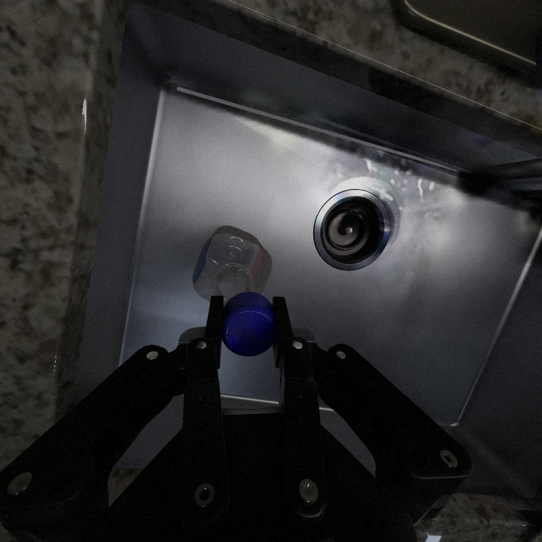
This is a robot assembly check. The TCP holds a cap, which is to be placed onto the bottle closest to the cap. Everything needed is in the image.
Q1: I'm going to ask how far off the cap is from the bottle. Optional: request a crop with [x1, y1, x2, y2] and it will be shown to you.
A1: [190, 250, 310, 370]
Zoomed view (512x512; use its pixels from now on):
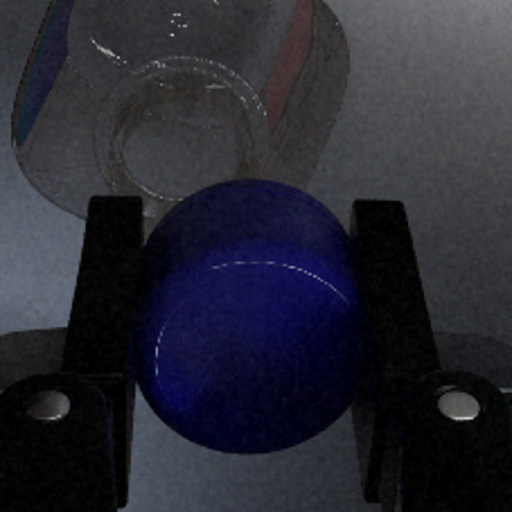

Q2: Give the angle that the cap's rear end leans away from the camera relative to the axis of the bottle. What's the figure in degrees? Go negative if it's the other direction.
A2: 4

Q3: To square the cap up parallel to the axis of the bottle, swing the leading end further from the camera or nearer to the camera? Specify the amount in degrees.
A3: 4° further

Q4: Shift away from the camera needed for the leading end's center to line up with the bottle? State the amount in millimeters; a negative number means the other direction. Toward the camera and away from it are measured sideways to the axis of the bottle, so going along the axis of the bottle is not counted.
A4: -7

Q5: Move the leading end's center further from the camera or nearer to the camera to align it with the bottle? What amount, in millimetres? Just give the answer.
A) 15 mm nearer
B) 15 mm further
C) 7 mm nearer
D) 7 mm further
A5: C

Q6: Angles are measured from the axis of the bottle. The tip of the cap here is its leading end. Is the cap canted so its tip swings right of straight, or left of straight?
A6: Right

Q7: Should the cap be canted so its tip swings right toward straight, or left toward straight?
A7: Left

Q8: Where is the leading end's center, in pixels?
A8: x=248, y=279

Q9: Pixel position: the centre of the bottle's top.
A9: x=183, y=173

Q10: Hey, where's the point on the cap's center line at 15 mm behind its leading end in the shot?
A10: x=252, y=331

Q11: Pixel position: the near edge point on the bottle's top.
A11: x=177, y=99

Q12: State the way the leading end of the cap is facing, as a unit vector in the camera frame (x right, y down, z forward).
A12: [-0.11, -0.30, 0.95]

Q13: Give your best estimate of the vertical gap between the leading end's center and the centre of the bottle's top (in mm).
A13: 31

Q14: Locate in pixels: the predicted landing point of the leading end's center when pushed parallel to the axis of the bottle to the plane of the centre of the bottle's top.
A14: x=238, y=209
